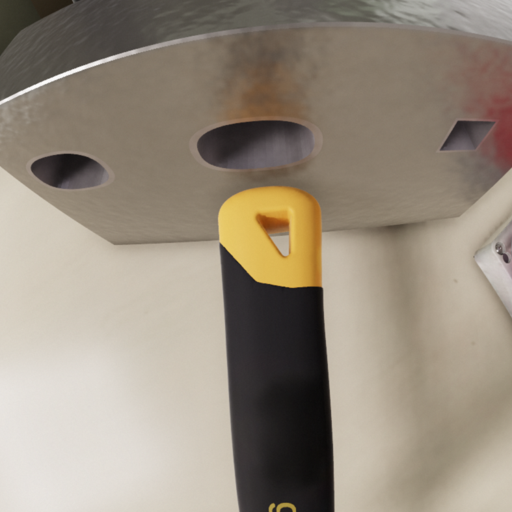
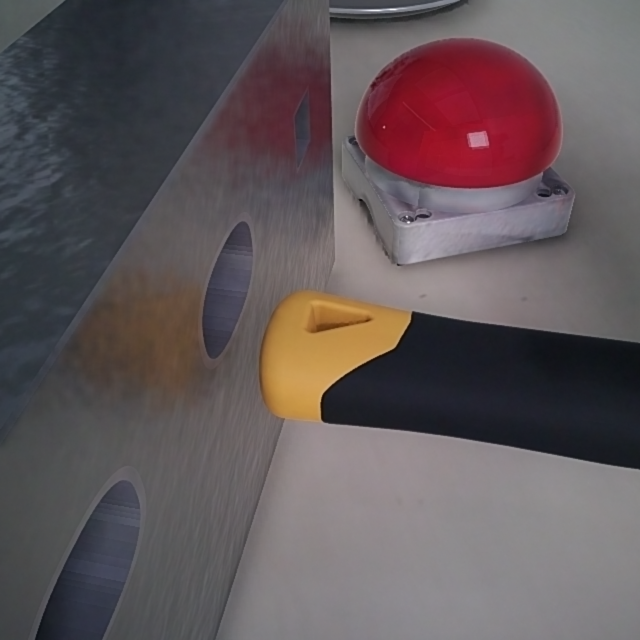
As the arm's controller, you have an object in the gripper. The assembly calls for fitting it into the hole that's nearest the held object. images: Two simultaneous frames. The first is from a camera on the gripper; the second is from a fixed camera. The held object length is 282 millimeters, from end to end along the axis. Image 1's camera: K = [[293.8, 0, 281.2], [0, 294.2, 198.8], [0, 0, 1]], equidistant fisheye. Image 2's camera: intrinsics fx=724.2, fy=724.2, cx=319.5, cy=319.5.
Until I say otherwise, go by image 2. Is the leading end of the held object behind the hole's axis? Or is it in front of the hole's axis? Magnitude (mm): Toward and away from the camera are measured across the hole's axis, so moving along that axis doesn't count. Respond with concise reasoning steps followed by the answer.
Image 2: leading end at [267, 348], hole at [229, 287]
Image 1: leading end at [268, 195], hole at [255, 147]
Let g be the gap along the axis, d the offset away from image 2's camera, and s the offset downward in image 2
s ≈ 13.5 mm
In image 2 it looks 11.1 mm out along the axis: 0.95 g + 0.3 d - 0.01 s = 11.1
In image 1 it looks 4.1 mm across the axis (right is positive): 0.78 d - 0.62 s = 4.1
Solving: g = 6.8 mm, d = 16.0 mm
=> behind, 16.0 mm
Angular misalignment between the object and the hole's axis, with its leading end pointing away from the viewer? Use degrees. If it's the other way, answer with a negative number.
-1
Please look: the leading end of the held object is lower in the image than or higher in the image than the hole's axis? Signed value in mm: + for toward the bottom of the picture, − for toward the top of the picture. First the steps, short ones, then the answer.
Leading end at [267, 348], hole at [229, 287]
Gap along the axis ≈ 6.8 mm
Pushed straight in, it lands at [241, 345]
Its miss has a component of 55.0 px toward the bottom of the picture
Scale that way ≈ 4.08 px/mm
Offset = 55.0 / 4.08 = 13.5 mm
=> 13.5
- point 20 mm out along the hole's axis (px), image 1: [257, 205]
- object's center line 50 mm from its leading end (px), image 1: [277, 339]
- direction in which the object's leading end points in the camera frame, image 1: [-0.07, -0.90, 0.43]
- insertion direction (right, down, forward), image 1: [-0.06, -0.90, 0.44]
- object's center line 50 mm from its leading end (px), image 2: [465, 375]
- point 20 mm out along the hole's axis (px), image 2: [313, 298]
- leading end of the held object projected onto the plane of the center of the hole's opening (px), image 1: [267, 179]
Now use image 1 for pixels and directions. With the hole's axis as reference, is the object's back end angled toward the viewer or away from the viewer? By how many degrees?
away, 1°
